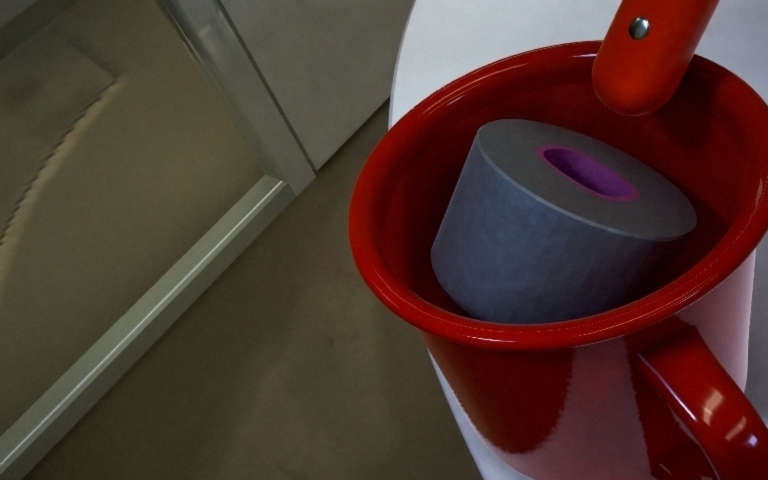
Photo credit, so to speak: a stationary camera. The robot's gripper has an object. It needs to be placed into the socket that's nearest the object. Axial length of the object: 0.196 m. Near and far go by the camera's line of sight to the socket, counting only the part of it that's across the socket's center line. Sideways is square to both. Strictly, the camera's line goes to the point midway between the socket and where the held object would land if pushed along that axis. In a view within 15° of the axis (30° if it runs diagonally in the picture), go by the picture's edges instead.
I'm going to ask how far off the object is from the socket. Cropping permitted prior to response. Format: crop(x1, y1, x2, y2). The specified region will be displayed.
crop(460, 0, 740, 280)
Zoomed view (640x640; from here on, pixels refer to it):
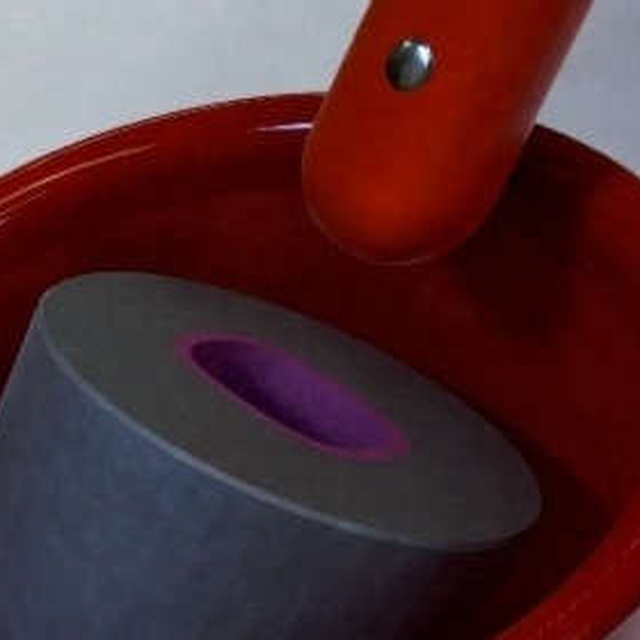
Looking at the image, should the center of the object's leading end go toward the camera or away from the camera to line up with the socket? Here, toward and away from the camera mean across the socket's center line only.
toward
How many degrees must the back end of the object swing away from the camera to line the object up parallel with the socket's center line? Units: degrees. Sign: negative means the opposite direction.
-0.6
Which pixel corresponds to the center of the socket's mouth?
(289, 392)
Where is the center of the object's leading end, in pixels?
(357, 255)
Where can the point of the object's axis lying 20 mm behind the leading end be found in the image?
(455, 52)
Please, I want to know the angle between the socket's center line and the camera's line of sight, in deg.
70.9°
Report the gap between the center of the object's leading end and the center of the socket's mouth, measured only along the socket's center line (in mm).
14.6 mm
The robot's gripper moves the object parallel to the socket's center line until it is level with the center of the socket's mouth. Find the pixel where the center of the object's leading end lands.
(292, 387)
